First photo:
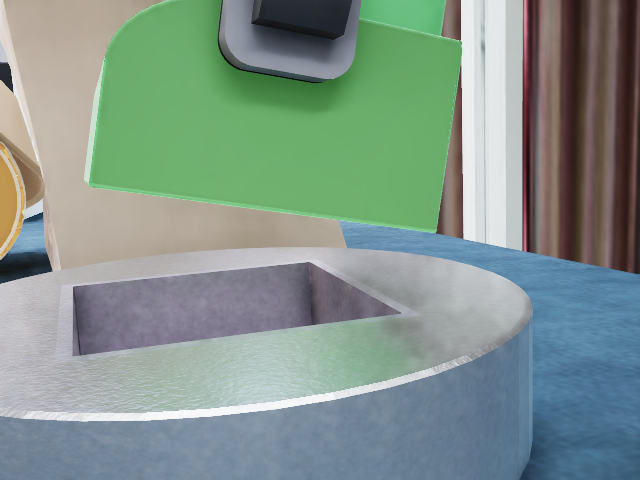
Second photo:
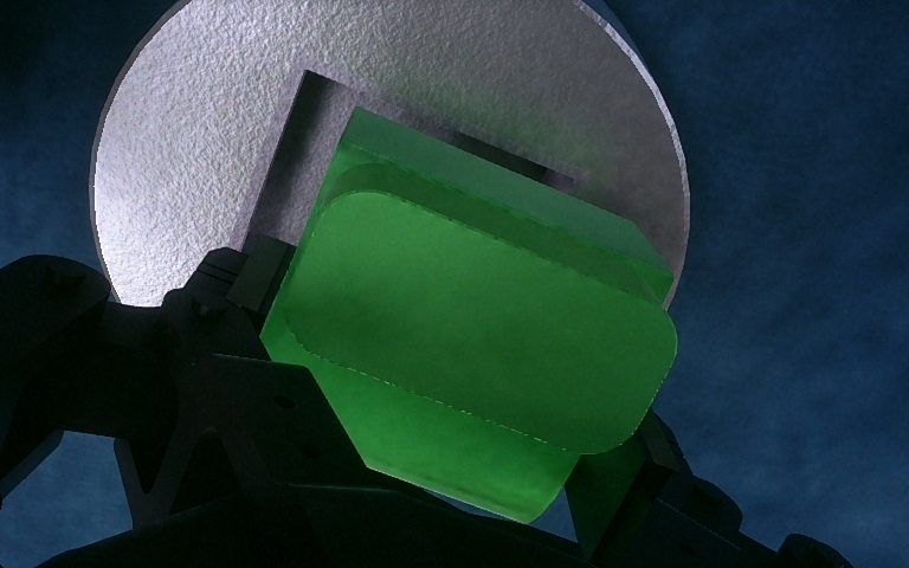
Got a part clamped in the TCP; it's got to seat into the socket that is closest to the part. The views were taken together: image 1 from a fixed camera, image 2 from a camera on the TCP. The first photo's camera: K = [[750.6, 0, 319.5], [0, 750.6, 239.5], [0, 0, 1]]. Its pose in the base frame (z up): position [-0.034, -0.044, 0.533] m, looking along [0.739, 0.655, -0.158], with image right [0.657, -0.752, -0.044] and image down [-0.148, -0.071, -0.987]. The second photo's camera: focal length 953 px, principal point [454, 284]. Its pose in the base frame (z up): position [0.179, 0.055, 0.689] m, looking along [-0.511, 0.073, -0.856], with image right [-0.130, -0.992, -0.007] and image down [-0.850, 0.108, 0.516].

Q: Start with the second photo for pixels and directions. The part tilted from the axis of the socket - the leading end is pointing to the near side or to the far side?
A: Far side

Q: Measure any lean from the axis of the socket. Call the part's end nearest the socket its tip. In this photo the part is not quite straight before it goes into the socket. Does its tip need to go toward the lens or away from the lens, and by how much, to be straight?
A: Toward the lens, 12°

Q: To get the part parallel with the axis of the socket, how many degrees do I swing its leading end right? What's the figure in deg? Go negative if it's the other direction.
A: 1
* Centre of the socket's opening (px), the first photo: [218, 298]
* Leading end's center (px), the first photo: [238, 204]
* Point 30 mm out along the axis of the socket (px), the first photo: [209, 167]
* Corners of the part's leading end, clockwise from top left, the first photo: [83, 181], [329, 214], [437, 233], [88, 187]
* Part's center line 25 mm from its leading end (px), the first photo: [254, 86]
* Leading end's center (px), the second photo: [438, 297]
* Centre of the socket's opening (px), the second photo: [390, 243]
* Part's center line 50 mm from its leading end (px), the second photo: [443, 401]
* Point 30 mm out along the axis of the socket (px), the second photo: [381, 313]
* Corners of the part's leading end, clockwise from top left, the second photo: [355, 104], [634, 222], [511, 466], [250, 370]
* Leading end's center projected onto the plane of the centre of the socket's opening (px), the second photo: [440, 247]
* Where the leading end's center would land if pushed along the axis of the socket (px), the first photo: [245, 307]
